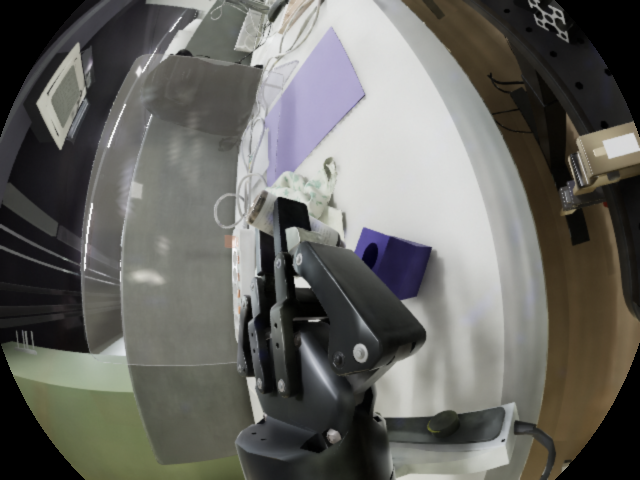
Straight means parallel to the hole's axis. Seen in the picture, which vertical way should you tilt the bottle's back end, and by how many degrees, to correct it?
Down, 9°

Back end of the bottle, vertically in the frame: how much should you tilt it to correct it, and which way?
9°, down

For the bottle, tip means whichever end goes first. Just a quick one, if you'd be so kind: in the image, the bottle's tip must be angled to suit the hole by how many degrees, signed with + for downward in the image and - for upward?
-9°

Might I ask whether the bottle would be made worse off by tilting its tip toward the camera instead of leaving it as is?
No

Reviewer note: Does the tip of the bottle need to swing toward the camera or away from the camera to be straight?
The tip needs to swing 11° toward the camera.

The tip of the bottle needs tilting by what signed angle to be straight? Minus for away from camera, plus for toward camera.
+11°

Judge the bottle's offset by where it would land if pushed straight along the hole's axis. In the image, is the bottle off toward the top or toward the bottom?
Bottom

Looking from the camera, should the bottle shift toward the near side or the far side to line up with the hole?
Far side
